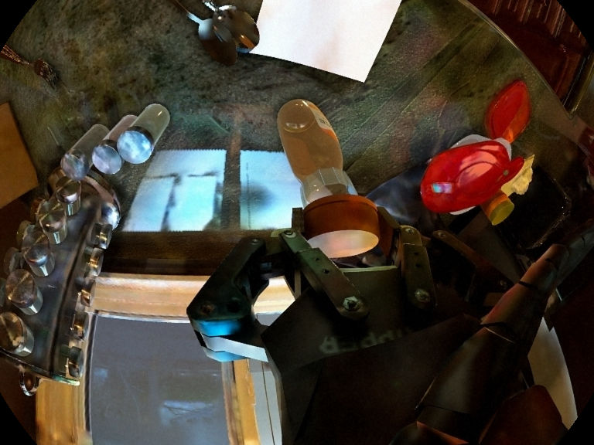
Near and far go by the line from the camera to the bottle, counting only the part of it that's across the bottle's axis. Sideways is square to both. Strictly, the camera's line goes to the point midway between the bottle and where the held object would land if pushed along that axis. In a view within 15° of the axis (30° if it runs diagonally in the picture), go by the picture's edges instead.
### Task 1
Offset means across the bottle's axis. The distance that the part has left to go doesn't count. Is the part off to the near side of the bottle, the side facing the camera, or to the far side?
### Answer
near
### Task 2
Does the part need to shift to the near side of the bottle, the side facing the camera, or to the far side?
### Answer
far
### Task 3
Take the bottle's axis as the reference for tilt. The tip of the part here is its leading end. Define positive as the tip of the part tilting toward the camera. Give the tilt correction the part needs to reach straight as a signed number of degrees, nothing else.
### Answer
-9
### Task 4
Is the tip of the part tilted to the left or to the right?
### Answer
The tip is tilted to the right.
